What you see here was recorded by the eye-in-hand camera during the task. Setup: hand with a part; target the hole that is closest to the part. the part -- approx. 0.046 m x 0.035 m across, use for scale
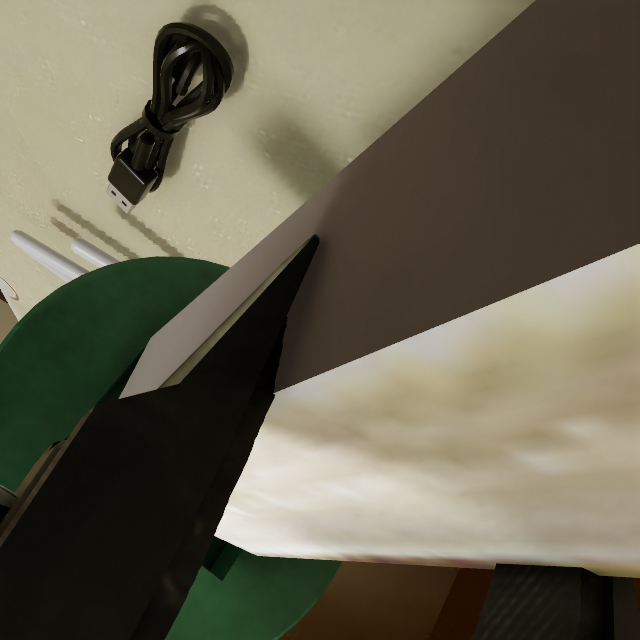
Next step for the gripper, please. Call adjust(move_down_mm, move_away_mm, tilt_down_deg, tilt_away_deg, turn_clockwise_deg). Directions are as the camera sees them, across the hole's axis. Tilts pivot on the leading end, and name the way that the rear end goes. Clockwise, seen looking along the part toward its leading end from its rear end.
adjust(0.2, 0.1, 0, 0, 12)

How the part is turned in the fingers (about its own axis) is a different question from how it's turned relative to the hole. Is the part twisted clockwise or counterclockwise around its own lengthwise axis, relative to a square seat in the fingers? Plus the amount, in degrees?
6° counterclockwise

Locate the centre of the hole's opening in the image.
(191, 450)

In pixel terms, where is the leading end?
(203, 446)

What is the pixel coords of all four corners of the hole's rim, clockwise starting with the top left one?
(162, 326), (306, 450), (222, 581), (55, 450)

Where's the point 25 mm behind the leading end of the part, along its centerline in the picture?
(244, 433)

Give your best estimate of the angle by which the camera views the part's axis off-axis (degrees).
20

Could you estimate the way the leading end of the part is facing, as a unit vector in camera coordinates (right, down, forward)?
[-0.48, 0.26, 0.84]

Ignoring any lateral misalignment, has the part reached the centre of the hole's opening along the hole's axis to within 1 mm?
No

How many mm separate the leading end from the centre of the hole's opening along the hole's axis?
9.2 mm

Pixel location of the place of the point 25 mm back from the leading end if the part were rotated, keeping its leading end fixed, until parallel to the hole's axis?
(244, 433)

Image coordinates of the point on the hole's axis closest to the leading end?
(204, 446)

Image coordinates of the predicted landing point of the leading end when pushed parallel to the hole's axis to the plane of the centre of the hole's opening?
(191, 449)
